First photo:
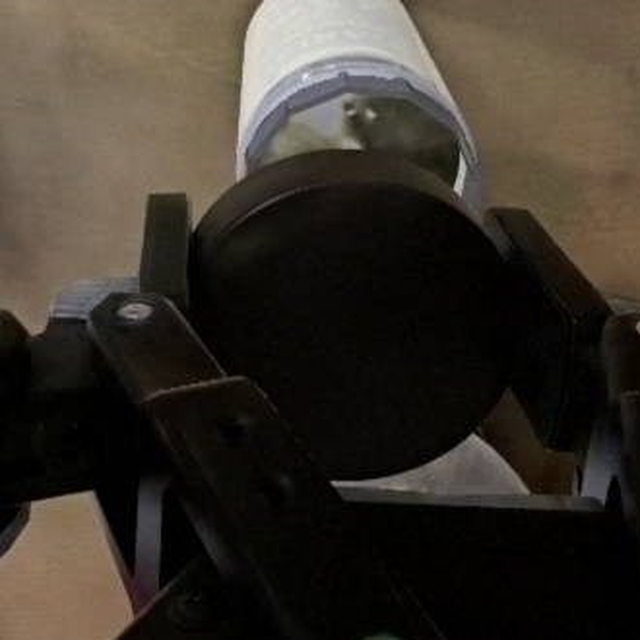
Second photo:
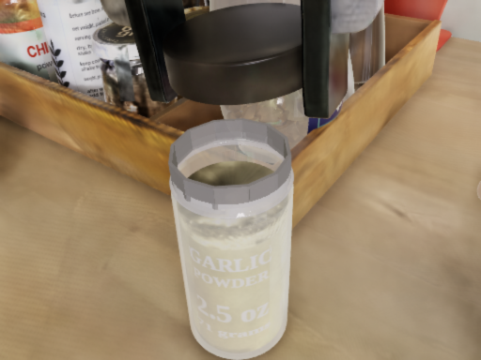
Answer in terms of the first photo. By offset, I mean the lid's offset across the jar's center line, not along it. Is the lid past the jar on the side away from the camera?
Yes
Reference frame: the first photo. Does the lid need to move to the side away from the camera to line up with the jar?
No
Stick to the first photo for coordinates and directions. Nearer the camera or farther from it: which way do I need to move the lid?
Nearer the camera.
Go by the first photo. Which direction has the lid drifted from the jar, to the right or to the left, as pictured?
It has drifted to the left.
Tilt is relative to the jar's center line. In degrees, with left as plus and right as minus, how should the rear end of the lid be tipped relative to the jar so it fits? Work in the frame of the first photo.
+4°
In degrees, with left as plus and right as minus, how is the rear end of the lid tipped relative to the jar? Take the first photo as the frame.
-4°
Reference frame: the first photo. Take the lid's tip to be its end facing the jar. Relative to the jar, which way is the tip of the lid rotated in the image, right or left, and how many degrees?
Left, 4 degrees
